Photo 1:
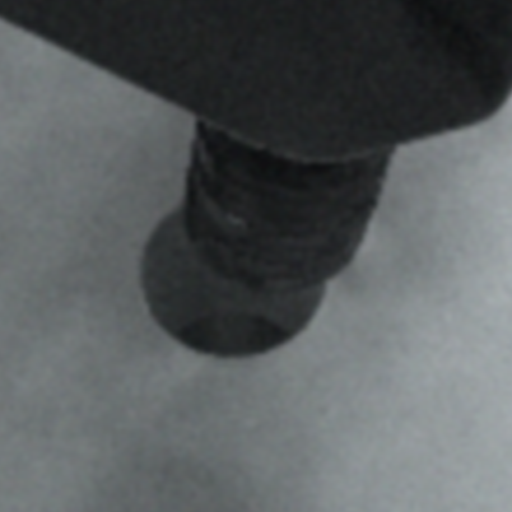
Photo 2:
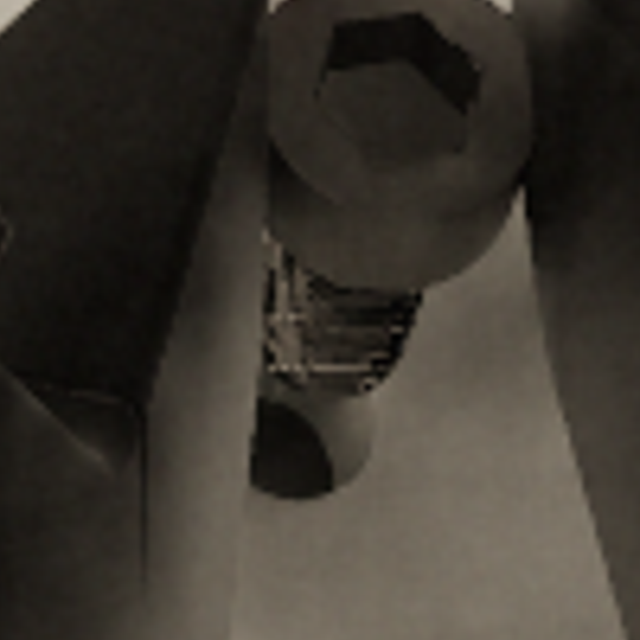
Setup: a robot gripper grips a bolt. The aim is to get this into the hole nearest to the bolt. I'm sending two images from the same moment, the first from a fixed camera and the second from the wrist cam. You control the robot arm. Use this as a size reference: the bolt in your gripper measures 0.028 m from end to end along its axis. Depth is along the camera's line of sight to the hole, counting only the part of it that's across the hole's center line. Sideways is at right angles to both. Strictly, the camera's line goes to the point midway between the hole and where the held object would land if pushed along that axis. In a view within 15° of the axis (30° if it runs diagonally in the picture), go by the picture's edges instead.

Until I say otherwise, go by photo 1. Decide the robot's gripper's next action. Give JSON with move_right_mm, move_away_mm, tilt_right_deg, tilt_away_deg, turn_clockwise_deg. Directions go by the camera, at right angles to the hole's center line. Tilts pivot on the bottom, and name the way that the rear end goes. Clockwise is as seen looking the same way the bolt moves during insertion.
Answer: {"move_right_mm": -1.8, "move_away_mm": 1.6, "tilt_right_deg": -5, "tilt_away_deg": 0, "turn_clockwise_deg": 0}
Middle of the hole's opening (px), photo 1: (234, 272)
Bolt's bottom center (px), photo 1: (275, 216)
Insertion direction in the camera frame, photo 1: [-0.21, 0.48, 0.85]
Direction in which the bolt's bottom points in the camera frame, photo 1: [-0.29, 0.48, 0.83]
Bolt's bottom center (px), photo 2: (327, 324)
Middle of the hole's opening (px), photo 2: (294, 413)
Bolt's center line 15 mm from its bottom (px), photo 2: (361, 208)
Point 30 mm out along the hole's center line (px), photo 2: (397, 238)
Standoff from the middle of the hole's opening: 9 mm
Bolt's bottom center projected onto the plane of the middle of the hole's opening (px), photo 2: (301, 370)
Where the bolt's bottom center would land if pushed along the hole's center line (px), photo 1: (269, 302)
